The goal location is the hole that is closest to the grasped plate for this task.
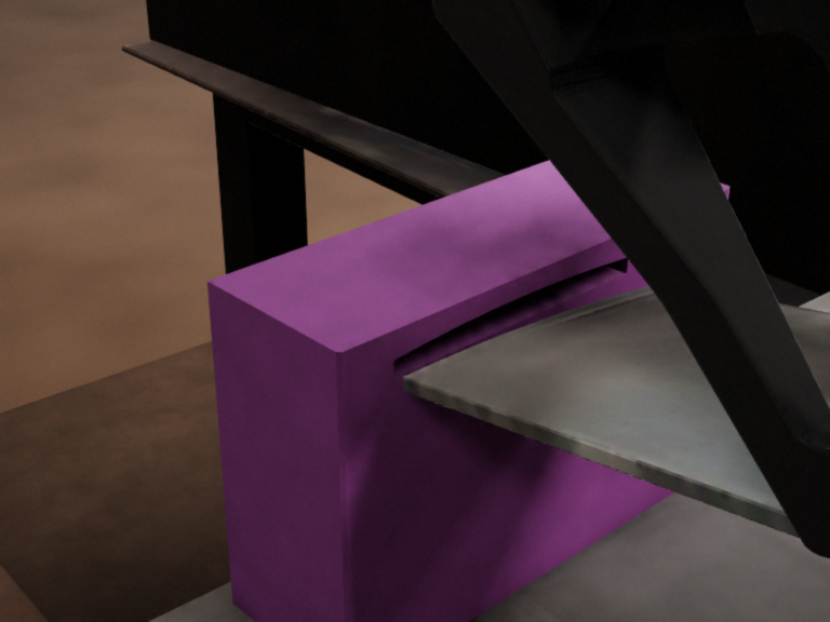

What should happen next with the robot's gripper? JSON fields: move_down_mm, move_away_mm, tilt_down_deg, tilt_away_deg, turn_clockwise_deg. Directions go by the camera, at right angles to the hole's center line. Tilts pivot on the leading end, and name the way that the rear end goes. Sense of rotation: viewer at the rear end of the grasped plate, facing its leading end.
{"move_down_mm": -1.6, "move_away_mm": 0.5, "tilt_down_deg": 7, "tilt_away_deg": 15, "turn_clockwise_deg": 0}
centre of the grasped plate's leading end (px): (542, 330)
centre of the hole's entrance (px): (519, 309)
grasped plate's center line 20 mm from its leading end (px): (617, 349)
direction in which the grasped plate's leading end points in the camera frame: [-0.55, -0.15, 0.82]
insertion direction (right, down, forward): [-0.68, -0.33, 0.66]
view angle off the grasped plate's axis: 40°
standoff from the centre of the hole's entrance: 7 mm
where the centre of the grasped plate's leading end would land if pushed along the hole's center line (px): (514, 317)
